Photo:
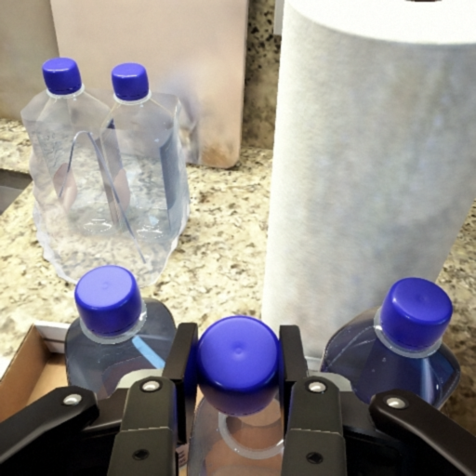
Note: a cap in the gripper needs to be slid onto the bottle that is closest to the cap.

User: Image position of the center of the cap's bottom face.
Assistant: (239, 377)

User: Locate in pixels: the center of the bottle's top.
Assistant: (258, 398)

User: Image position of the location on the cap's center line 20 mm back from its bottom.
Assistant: (238, 353)

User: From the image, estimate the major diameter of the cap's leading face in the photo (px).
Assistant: 80 px

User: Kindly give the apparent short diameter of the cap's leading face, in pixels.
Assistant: 76 px

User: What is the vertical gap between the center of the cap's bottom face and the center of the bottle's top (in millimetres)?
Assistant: 20.4 mm

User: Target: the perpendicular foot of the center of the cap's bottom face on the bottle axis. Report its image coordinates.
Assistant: (260, 372)

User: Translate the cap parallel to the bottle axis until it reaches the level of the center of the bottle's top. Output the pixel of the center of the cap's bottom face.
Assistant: (239, 403)

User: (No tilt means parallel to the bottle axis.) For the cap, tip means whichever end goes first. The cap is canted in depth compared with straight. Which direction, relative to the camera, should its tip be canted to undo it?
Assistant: Toward the camera

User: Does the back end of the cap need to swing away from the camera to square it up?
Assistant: Yes

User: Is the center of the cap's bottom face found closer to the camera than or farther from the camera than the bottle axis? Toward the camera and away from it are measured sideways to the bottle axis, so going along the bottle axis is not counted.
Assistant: closer

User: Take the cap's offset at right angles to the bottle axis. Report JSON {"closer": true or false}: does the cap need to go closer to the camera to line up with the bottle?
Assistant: {"closer": false}

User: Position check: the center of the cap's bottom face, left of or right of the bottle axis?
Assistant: left

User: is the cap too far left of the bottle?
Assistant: yes
